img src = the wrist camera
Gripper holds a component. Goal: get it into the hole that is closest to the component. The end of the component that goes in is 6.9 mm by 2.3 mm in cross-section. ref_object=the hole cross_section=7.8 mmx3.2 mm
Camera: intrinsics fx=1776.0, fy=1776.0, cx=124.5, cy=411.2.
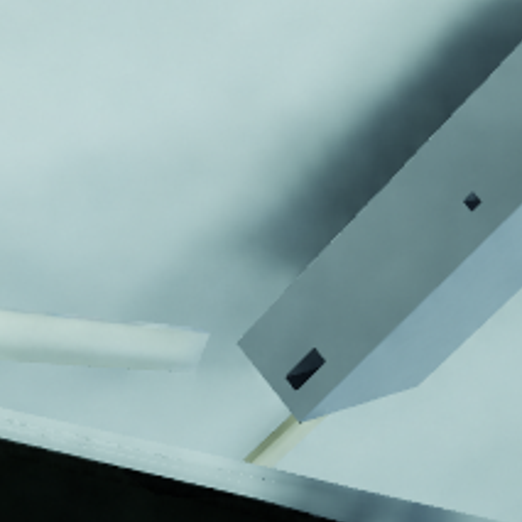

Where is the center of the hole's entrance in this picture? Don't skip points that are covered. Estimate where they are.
(305,369)
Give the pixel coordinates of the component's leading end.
(196,350)
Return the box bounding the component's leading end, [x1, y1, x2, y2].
[181, 327, 210, 373]
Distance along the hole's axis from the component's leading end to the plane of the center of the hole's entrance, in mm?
33 mm
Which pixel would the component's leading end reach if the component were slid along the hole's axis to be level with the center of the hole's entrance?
(306,325)
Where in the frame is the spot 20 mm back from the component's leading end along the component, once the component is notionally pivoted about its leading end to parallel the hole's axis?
(118,367)
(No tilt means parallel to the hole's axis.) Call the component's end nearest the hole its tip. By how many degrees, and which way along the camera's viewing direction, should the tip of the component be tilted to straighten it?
7.5° toward the camera
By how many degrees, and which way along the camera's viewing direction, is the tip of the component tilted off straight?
7.5° away from the camera
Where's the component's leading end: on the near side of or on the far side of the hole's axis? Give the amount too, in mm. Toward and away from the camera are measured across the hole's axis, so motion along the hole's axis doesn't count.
2 mm to the near side
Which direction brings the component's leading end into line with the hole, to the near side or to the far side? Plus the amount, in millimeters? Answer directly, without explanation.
2 mm to the far side
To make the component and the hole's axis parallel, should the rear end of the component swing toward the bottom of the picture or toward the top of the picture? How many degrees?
8.6 degrees down
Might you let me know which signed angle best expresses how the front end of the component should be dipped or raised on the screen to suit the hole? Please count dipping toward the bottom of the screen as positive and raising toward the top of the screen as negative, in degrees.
-8.6°
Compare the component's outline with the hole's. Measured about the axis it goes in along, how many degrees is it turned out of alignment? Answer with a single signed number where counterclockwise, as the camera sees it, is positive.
+26.1 degrees
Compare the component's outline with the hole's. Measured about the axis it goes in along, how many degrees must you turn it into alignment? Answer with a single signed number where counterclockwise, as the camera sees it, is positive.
-26.1 degrees
